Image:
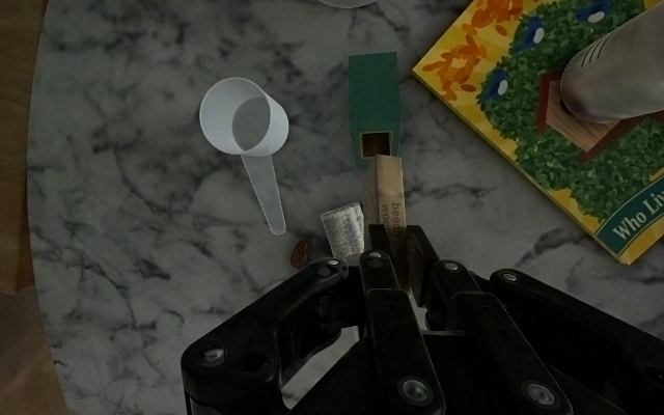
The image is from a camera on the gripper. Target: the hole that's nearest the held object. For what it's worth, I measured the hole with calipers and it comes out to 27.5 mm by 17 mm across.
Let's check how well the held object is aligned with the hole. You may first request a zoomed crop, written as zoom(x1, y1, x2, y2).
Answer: zoom(260, 70, 440, 250)
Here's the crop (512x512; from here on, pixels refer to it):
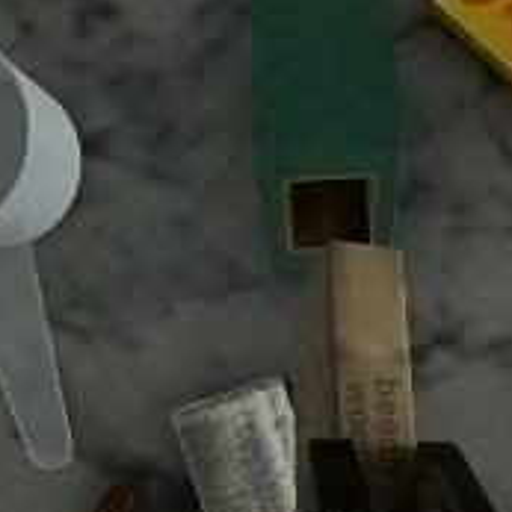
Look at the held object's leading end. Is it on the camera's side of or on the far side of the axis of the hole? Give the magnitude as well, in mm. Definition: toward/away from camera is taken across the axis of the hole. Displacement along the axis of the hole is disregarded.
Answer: camera's side, 4.1 mm
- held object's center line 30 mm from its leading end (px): (350, 415)
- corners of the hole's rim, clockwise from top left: (284, 182), (372, 177), (369, 245), (291, 249)
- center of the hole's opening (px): (329, 215)
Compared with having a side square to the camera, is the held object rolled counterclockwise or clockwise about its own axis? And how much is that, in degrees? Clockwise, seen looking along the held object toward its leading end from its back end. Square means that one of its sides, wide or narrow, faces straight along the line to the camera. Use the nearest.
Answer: clockwise, 20°
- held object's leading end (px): (343, 276)
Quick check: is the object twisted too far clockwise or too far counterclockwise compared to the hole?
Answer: clockwise
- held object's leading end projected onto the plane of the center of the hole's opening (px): (340, 204)
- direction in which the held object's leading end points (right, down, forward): [0.02, -0.91, 0.42]
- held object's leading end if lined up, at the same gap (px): (332, 286)
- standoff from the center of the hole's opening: 16.3 mm
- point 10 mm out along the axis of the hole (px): (331, 258)
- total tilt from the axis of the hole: 5°
